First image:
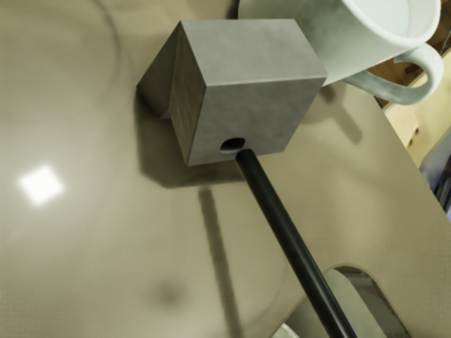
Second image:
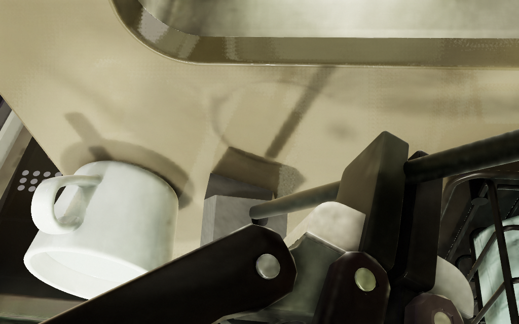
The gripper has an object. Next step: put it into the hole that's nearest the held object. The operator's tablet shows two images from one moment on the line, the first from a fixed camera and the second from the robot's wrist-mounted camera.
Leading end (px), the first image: (242, 153)
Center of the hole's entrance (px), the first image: (232, 145)
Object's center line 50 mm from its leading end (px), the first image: (304, 266)
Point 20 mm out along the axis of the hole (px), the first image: (249, 188)
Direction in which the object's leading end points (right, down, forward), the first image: [-0.40, -0.80, 0.45]
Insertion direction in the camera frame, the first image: [-0.31, -0.83, 0.47]
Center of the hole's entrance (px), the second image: (260, 217)
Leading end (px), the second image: (255, 212)
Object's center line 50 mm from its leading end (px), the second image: (277, 206)
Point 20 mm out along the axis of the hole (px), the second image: (271, 215)
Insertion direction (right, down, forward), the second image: [-0.32, 0.17, 0.93]
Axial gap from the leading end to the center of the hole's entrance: 3 mm
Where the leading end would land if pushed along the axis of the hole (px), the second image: (253, 213)
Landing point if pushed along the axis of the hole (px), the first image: (240, 147)

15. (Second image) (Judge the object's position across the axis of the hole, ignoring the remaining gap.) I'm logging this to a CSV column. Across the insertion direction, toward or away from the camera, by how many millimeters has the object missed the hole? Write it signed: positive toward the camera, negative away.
3

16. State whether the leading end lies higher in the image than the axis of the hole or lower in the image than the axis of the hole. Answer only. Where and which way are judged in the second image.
Higher

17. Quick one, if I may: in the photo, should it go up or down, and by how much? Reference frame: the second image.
Down, 3 mm

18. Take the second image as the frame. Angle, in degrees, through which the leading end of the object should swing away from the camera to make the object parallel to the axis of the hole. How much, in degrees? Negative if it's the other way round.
-6

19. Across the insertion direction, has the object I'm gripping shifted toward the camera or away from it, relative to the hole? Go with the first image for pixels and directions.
It has shifted away from the camera.
